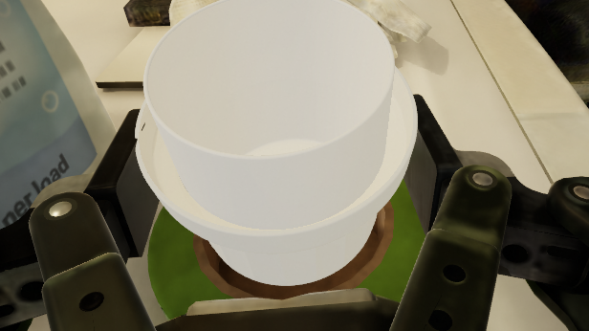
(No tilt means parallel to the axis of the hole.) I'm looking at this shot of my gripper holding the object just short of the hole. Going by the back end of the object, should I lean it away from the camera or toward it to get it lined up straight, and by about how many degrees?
Away from the camera, 12°

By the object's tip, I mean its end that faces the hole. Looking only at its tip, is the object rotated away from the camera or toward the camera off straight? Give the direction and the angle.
Away from the camera, 12°
